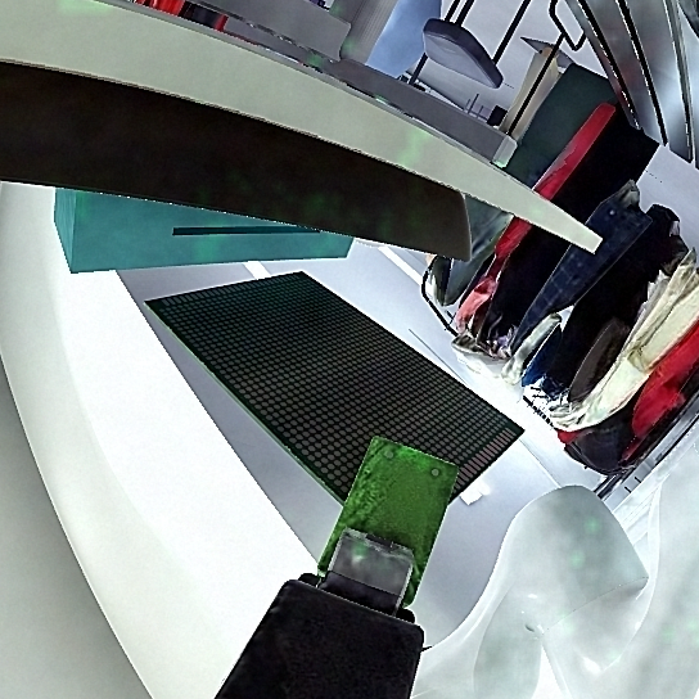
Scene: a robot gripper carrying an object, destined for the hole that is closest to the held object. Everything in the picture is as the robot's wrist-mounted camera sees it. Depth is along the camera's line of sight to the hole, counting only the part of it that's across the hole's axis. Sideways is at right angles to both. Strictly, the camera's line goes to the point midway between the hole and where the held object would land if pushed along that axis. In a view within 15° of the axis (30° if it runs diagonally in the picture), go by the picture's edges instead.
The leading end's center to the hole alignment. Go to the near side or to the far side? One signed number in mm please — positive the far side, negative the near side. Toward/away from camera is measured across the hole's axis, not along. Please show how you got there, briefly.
Leading end at [231, 285], hole at [253, 230]
Gap along the axis ≈ 35.8 mm
Pushed straight in, it lands at [198, 241]
Its miss has a component of 26.7 px to the near side
Scale that way ≈ 1.62 px/mm
Offset = 26.7 / 1.62 = 16.5 mm
=> 16.5
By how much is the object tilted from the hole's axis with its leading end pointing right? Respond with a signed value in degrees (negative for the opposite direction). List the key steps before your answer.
Leading end at [231, 285]
50 mm back along its center line: [314, 352]
If it were straight, that would be at [293, 367]
The difference has a component of 25.2 px right
At about 2.88 px/mm, that's 25.2 / 2.88 = 8.8 mm
Its tail end leans asin(8.8 / 50) = 10° that way, so its leading end points left
=> -10
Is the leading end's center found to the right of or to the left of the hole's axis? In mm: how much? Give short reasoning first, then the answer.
Leading end at [231, 285], hole at [253, 230]
Gap along the axis ≈ 35.8 mm
Pushed straight in, it lands at [198, 241]
Its miss has a component of 49.4 px left
Scale that way ≈ 2.14 px/mm
Offset = 49.4 / 2.14 = 23.1 mm
=> 23.1 mm left
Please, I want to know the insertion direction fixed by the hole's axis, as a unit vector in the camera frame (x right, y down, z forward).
[-0.51, -0.63, 0.59]
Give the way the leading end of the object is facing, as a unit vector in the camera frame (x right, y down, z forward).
[-0.66, -0.52, 0.54]
